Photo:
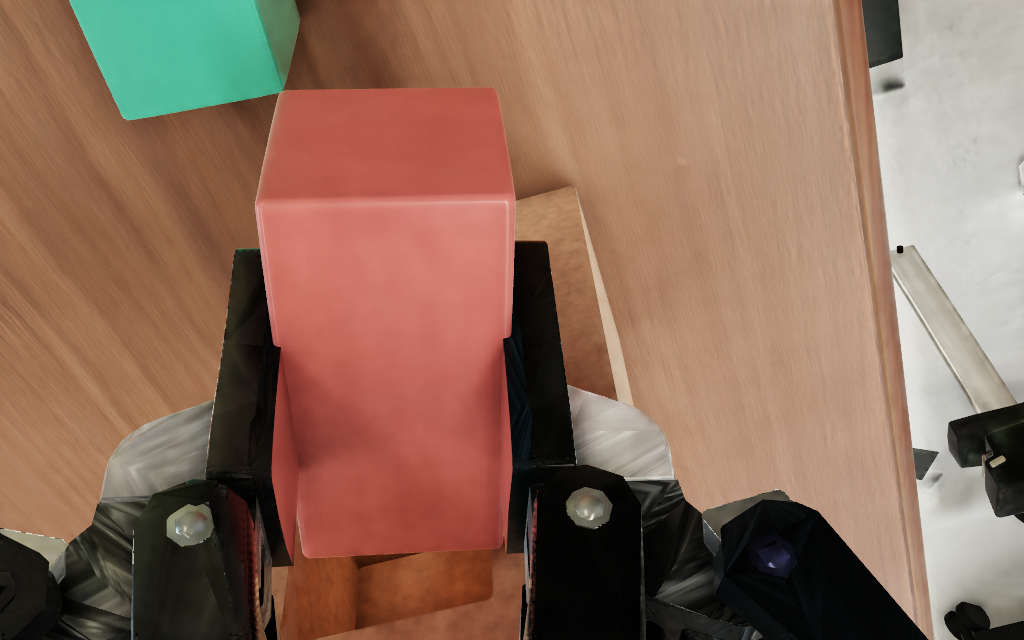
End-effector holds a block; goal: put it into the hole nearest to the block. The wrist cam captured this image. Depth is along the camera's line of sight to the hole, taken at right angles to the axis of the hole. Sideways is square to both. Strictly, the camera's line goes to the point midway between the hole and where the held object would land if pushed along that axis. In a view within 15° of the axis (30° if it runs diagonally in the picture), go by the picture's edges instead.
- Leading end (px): (403, 483)
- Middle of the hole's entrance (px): (388, 531)
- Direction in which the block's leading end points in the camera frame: [-0.03, 0.80, 0.60]
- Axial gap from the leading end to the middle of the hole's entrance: 7.5 mm
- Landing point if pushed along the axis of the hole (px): (419, 512)

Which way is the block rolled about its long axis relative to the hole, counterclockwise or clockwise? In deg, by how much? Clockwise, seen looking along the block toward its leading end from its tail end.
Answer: Counterclockwise, 1.8°

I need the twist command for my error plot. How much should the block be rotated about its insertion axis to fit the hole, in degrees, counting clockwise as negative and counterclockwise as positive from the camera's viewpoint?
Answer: -1.8°

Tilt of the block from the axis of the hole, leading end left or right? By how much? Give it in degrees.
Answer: Left, 17.3°
